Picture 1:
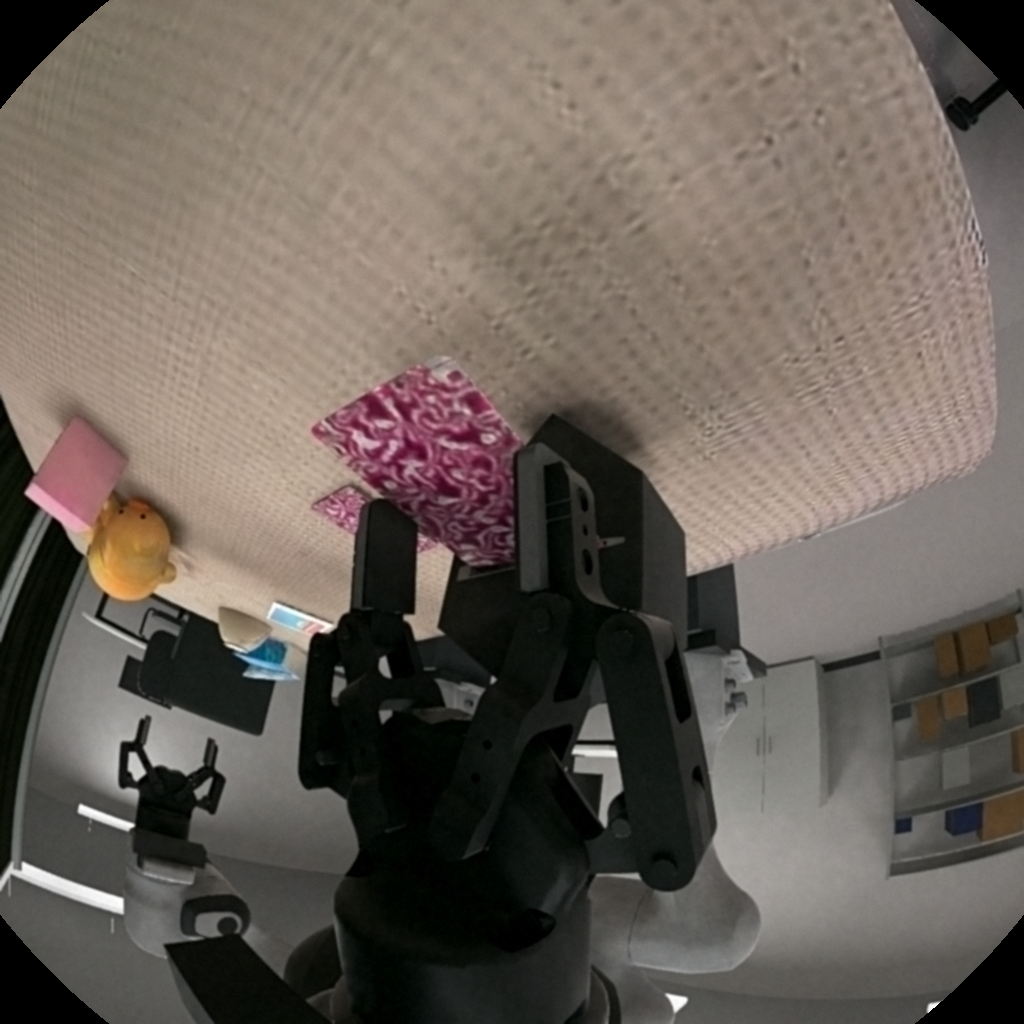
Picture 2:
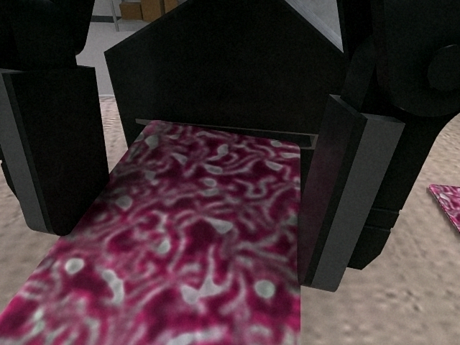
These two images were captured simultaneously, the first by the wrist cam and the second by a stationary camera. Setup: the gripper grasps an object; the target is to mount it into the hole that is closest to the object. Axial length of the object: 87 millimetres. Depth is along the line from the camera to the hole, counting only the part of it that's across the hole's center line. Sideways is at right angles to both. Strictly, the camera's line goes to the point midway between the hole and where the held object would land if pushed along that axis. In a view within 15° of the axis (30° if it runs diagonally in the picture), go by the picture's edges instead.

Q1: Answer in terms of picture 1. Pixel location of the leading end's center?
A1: (534, 558)
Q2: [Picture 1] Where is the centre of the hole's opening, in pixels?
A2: (531, 555)
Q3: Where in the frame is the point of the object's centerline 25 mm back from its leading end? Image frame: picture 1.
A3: (496, 522)
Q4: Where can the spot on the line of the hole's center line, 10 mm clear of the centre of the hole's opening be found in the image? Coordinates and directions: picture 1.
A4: (516, 544)
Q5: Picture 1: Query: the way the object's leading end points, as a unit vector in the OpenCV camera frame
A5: [0.54, 0.55, 0.64]
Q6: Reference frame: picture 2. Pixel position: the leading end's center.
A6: (223, 131)
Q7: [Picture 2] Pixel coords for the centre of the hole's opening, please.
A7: (230, 135)
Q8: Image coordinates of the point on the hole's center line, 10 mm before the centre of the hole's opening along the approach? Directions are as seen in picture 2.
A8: (227, 150)
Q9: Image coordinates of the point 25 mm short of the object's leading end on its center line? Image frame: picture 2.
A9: (206, 176)
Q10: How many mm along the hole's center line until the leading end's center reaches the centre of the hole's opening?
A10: 1.8 mm
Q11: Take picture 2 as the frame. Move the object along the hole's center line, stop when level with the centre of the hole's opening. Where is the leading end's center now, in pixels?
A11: (224, 129)
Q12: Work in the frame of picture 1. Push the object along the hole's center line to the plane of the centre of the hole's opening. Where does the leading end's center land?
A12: (536, 560)
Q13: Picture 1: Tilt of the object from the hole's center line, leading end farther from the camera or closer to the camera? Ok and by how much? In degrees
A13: 1 degree farther
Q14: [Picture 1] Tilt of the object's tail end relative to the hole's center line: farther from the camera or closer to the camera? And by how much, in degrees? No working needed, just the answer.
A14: 1 degree closer
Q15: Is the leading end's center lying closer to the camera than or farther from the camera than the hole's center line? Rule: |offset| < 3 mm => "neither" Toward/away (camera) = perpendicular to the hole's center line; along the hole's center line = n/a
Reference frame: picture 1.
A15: closer
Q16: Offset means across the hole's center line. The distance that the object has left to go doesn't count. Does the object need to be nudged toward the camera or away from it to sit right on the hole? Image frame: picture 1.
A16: Away from it
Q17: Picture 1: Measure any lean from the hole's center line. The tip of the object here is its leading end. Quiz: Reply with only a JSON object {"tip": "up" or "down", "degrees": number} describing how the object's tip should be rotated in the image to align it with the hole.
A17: {"tip": "up", "degrees": 5}
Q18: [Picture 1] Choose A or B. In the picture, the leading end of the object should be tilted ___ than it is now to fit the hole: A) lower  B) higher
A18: B
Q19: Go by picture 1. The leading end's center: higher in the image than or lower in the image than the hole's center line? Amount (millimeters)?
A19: 0.3 mm lower
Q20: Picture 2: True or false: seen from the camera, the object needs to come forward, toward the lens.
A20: False
